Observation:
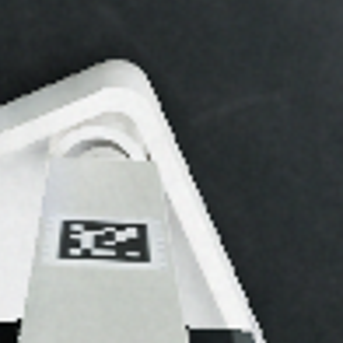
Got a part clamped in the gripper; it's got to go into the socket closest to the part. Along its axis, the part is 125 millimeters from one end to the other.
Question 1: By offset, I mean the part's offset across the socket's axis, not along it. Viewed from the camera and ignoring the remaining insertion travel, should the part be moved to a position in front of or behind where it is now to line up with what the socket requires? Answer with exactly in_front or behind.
behind
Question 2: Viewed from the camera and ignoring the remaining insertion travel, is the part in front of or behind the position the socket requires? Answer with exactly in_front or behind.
in_front
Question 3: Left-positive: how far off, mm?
-1.8 mm
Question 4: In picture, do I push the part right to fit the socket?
No
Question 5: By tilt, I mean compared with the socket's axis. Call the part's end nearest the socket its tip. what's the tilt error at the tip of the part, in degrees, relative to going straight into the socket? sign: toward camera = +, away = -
-3°
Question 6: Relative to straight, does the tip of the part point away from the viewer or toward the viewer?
away
